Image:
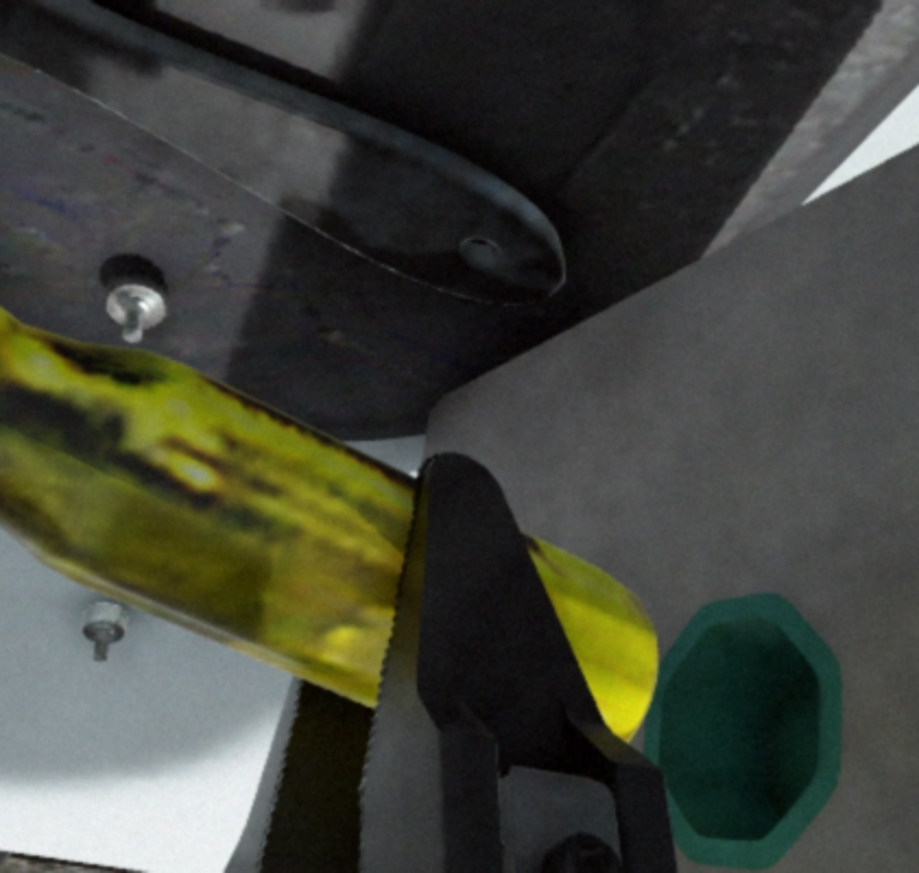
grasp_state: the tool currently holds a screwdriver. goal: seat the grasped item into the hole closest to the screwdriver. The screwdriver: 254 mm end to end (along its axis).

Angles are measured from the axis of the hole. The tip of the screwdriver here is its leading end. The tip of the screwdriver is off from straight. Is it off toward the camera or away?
toward
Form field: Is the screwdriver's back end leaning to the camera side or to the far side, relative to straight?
The back end leans 7° to the far side.
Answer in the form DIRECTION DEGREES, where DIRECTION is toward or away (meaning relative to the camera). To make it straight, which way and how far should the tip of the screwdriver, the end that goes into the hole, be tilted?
away 7
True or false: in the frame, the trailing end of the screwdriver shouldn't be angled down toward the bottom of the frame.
False
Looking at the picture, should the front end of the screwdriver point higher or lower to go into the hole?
higher
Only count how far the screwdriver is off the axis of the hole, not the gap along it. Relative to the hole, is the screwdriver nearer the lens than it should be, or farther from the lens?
Nearer
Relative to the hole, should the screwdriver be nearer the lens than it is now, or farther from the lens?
Farther
